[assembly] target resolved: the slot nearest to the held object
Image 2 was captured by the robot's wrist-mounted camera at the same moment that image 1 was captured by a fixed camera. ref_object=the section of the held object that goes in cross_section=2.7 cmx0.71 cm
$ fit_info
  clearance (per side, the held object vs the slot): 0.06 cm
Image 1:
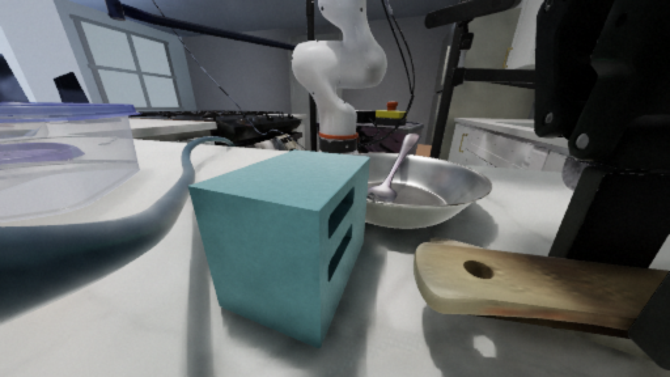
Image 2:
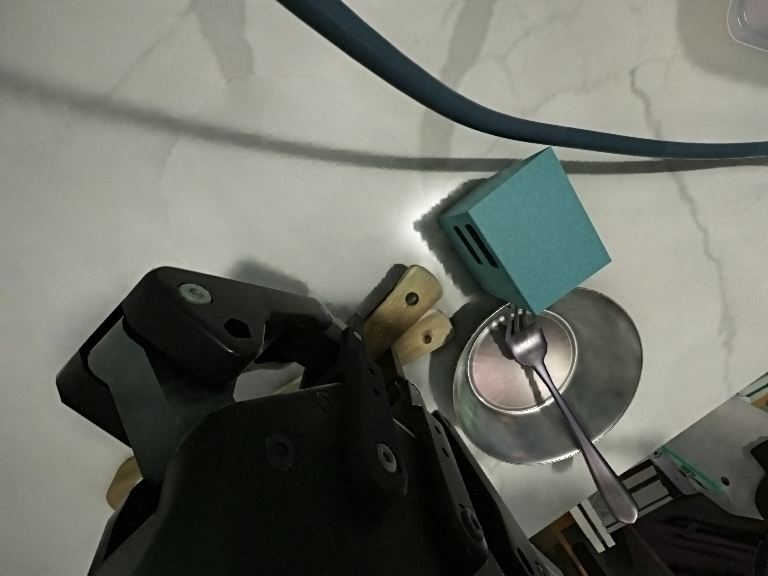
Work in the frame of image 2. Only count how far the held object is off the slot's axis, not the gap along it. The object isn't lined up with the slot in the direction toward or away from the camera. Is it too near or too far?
Too far

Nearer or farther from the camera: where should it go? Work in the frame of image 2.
nearer

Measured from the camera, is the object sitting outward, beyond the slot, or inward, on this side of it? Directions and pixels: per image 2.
Outward

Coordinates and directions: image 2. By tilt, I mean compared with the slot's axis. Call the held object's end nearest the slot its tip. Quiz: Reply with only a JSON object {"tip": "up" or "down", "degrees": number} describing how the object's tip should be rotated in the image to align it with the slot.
{"tip": "down", "degrees": 8}

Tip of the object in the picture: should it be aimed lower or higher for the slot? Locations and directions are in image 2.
lower

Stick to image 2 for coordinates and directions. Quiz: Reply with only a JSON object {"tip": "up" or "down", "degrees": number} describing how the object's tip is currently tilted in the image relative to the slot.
{"tip": "up", "degrees": 8}
